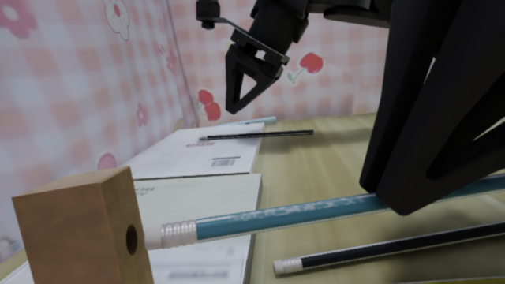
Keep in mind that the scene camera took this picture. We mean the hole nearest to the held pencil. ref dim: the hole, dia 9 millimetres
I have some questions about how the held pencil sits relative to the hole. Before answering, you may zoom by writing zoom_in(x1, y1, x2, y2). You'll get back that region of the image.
zoom_in(120, 124, 280, 284)
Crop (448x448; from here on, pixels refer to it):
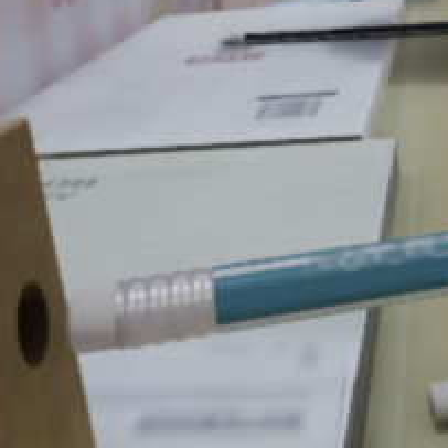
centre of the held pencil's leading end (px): (71, 322)
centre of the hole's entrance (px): (33, 323)
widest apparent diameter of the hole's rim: 87 px
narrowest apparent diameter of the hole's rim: 31 px
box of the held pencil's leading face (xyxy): [63, 291, 78, 356]
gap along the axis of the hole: 4.6 mm
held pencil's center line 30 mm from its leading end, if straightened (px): (345, 265)
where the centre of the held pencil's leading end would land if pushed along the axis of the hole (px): (27, 332)
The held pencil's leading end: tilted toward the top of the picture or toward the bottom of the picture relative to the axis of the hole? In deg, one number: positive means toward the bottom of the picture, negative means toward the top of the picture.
-3
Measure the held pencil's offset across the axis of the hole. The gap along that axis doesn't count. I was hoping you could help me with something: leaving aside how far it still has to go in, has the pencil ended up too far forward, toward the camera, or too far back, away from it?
forward
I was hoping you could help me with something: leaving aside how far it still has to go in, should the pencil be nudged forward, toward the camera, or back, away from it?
back
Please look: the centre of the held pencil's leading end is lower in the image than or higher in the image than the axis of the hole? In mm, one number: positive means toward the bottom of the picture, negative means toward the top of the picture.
0.7
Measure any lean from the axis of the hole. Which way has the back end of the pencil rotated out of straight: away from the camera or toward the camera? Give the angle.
Away from the camera, 4°
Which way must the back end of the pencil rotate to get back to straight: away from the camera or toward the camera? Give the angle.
Toward the camera, 4°
